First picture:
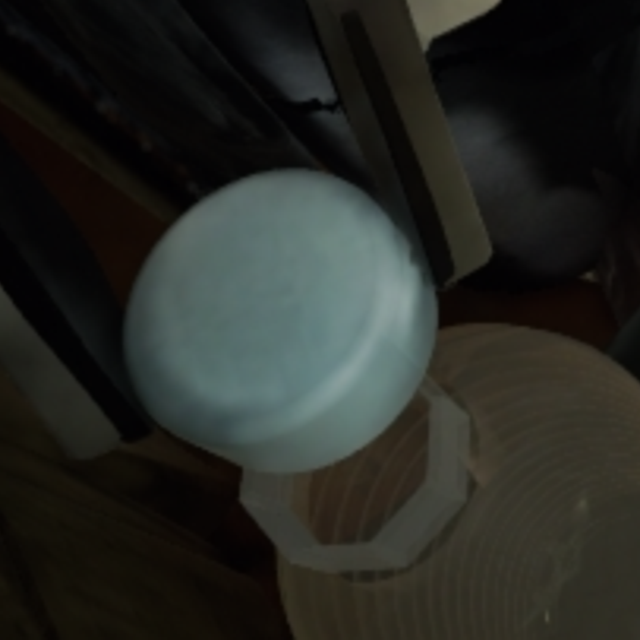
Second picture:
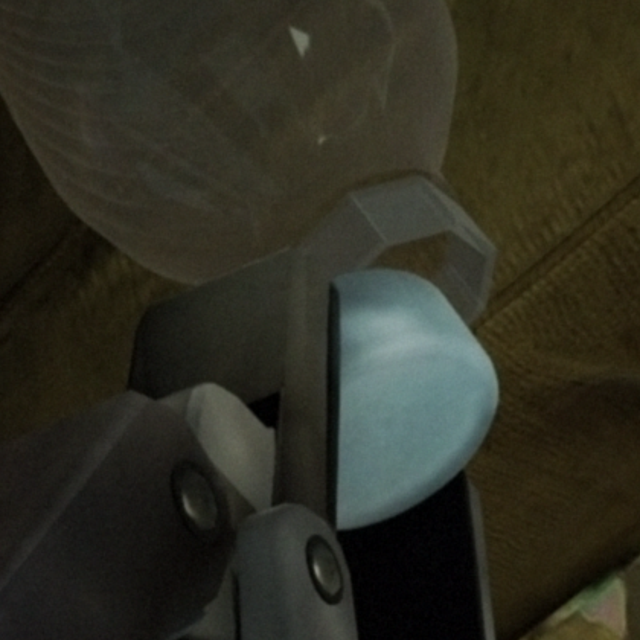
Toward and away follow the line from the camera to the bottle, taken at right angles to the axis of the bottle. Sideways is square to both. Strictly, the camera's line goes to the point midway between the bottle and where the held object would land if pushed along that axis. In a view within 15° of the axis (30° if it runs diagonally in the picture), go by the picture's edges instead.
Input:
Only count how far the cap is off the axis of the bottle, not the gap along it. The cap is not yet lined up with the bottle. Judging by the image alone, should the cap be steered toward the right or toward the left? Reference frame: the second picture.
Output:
Toward the right
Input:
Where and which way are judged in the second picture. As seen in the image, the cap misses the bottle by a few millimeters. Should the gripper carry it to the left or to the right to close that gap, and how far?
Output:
To the right, 11.4 mm
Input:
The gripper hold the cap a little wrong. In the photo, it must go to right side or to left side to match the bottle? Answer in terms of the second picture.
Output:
Right side
